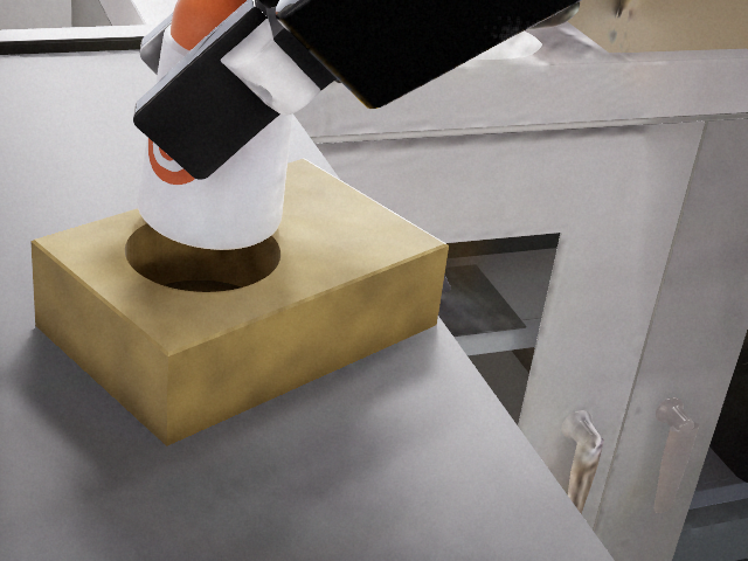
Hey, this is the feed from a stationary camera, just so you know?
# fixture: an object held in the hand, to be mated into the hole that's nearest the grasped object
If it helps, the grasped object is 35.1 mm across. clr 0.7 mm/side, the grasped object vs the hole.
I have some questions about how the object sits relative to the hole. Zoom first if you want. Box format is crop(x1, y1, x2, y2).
crop(90, 100, 400, 410)
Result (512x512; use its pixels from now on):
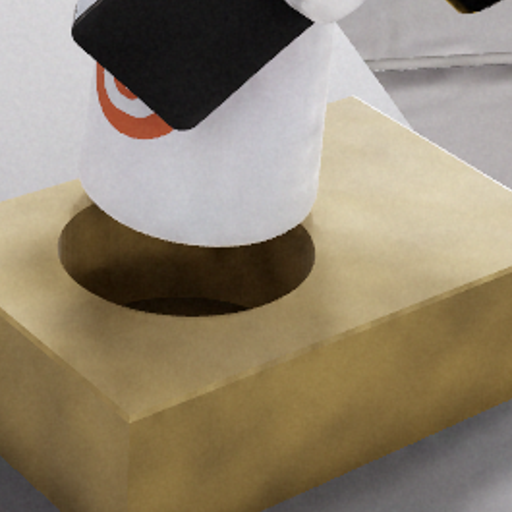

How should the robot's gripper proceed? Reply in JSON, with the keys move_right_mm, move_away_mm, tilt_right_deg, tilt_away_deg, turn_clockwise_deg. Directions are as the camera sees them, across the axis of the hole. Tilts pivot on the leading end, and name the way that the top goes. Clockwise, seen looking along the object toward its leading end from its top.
{"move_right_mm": -1.0, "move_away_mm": -12.4, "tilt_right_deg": -5, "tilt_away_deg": 1, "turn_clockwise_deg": 0}
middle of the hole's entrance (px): (187, 247)
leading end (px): (196, 190)
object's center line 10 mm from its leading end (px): (204, 131)
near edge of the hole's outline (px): (185, 316)
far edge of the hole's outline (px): (189, 185)
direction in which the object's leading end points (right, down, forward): [-0.19, 0.83, 0.52]
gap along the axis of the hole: 2.4 mm
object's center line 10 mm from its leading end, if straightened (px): (198, 130)
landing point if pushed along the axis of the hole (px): (196, 205)
